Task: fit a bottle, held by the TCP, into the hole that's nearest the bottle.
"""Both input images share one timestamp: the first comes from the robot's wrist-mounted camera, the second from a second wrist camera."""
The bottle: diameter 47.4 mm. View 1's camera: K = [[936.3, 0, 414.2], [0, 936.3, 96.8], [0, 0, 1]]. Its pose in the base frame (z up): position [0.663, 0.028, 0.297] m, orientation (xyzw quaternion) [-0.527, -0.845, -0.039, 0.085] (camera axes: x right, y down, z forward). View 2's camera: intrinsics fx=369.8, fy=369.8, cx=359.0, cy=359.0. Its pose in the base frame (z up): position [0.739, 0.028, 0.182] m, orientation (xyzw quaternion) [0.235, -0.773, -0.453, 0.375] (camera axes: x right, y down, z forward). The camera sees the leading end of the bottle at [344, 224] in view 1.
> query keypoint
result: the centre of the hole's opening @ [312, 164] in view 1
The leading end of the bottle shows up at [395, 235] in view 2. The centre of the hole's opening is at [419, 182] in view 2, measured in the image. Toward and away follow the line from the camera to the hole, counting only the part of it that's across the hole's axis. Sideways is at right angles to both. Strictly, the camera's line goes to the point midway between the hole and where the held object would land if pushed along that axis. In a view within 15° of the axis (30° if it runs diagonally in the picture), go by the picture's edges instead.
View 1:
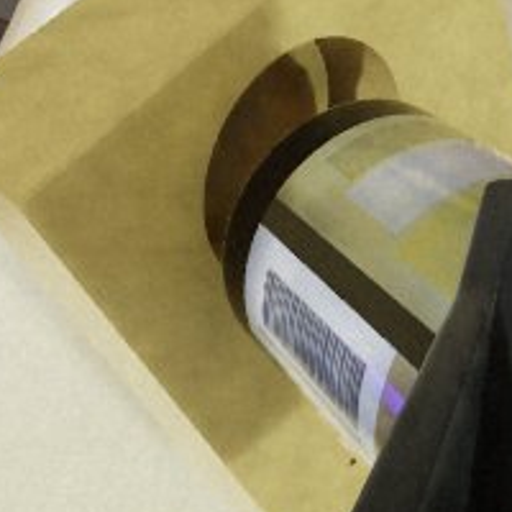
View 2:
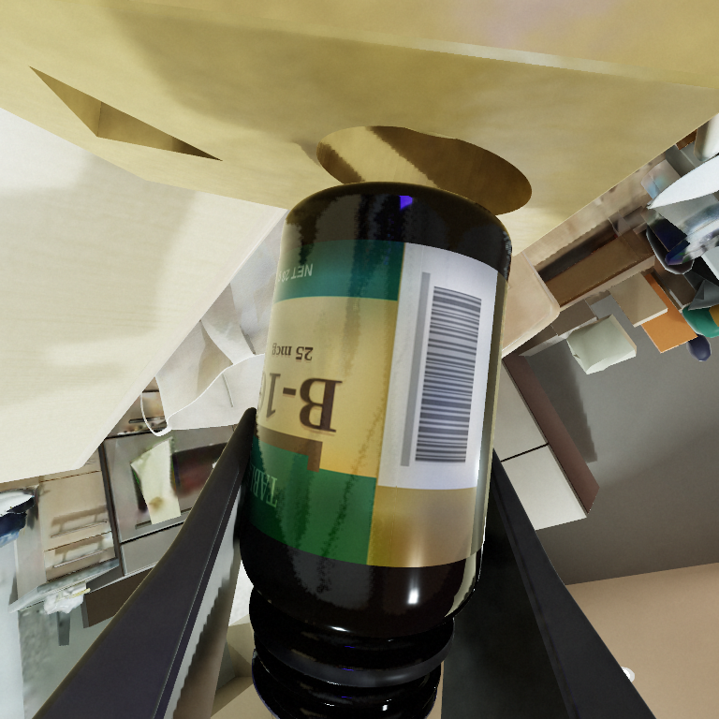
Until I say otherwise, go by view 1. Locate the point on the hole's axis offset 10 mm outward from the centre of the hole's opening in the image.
[351, 183]

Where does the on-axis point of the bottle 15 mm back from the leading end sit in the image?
[392, 263]

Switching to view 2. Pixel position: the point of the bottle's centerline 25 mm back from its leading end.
[382, 350]

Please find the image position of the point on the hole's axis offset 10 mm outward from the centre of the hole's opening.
[408, 226]

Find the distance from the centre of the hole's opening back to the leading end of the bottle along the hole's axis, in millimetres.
14 mm

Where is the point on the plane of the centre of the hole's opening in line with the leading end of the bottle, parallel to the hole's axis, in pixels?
[411, 169]

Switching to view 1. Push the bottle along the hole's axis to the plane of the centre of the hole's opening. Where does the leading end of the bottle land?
[289, 195]

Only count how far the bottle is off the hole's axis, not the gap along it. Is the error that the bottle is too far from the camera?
No

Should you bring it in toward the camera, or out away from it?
Out away from it

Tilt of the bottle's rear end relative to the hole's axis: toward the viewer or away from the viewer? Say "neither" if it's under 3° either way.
toward

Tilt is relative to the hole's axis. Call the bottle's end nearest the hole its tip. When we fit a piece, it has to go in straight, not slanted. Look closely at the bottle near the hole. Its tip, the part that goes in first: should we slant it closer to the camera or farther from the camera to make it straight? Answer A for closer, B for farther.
A

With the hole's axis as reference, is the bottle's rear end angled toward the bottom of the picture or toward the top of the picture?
down

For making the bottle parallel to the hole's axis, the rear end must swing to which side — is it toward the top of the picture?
yes
